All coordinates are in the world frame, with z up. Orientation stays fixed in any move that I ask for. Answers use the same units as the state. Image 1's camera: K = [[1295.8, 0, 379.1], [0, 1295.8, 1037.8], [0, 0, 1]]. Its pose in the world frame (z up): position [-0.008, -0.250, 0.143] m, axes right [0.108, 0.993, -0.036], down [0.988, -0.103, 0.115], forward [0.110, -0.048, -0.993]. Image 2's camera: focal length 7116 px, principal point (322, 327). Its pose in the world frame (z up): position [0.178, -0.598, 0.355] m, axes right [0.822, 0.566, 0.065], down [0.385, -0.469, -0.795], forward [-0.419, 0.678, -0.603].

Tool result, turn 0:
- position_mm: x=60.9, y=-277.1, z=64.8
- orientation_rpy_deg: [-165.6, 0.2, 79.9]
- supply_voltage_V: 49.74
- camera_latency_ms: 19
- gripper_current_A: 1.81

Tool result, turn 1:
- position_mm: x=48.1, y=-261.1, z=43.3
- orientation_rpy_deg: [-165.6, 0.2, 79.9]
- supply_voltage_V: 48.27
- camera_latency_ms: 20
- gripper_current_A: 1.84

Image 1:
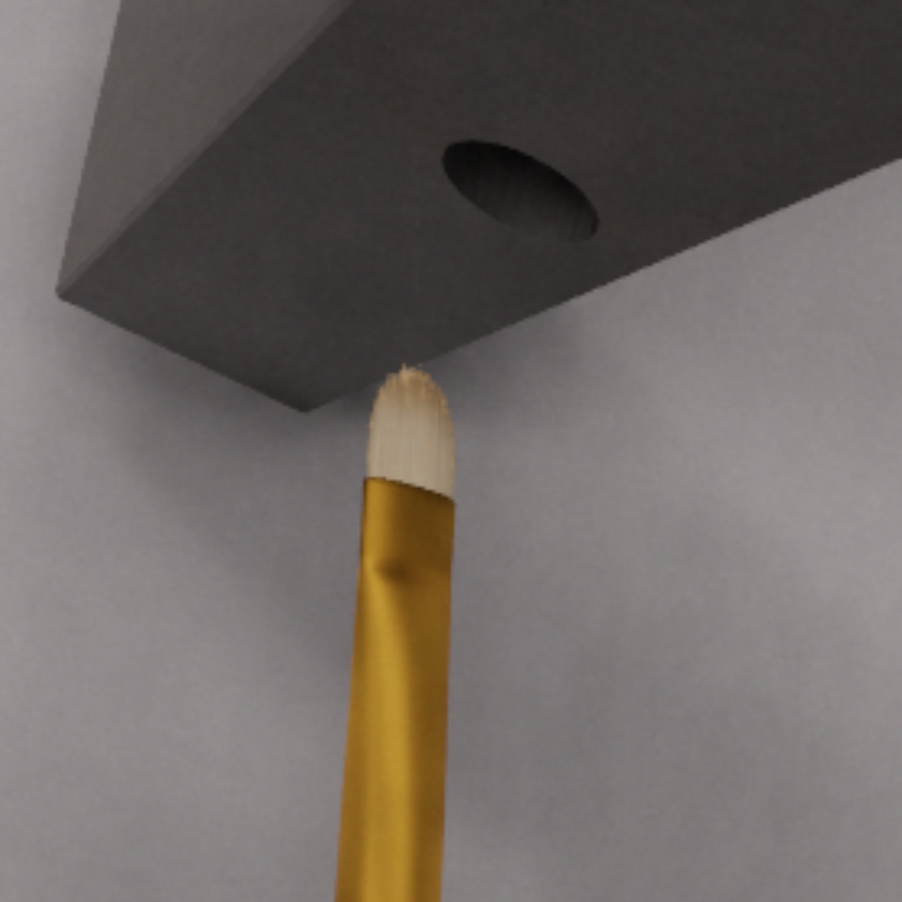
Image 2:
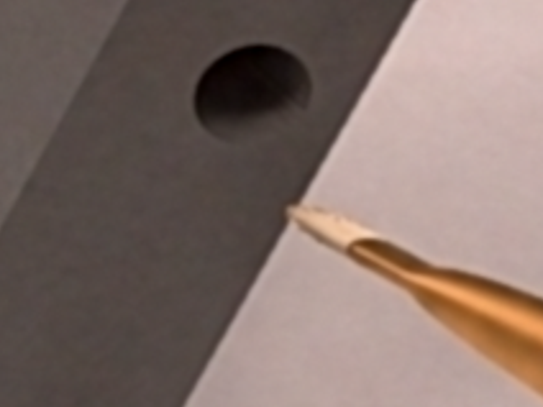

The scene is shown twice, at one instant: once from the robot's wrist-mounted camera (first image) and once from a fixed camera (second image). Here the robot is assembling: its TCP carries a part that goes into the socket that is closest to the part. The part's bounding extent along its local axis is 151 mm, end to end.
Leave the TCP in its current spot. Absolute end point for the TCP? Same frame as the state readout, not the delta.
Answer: x=48.1, y=-261.1, z=43.3

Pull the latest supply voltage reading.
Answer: 48.27 V

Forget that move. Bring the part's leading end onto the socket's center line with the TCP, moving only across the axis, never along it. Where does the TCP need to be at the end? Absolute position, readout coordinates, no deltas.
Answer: x=49.5, y=-257.5, z=45.2
